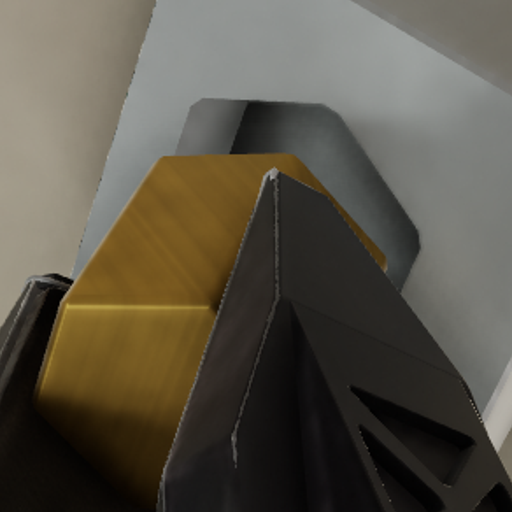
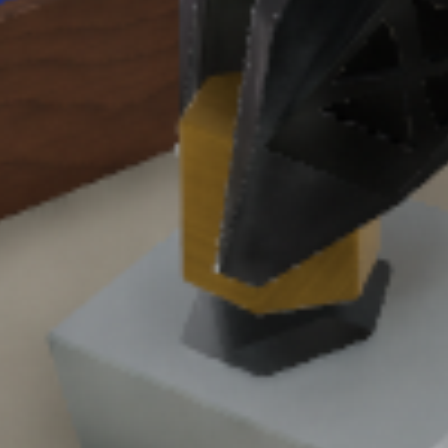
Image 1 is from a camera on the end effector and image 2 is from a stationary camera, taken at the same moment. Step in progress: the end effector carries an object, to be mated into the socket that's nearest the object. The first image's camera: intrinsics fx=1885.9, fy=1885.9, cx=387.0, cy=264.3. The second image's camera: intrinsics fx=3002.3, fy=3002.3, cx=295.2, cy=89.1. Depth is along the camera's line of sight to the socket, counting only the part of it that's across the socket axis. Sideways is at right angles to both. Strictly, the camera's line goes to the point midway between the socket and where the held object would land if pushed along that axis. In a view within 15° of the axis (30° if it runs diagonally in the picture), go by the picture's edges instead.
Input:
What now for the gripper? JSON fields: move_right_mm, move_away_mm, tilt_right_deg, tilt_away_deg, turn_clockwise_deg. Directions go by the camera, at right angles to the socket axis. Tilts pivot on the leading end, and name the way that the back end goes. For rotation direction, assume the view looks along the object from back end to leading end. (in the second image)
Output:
{"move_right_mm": -0.3, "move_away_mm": 0.0, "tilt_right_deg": -12, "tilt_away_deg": -6, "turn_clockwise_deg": 0}
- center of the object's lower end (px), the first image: (255, 256)
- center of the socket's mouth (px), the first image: (283, 227)
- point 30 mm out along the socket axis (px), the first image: (72, 403)
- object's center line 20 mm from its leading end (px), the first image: (168, 414)
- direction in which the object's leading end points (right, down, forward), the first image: [0.26, -0.57, 0.78]
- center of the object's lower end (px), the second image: (280, 268)
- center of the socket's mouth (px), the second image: (287, 303)
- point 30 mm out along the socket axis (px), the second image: (230, 81)
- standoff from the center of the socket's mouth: 4.8 mm
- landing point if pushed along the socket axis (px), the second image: (289, 303)
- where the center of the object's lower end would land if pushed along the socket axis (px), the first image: (285, 231)
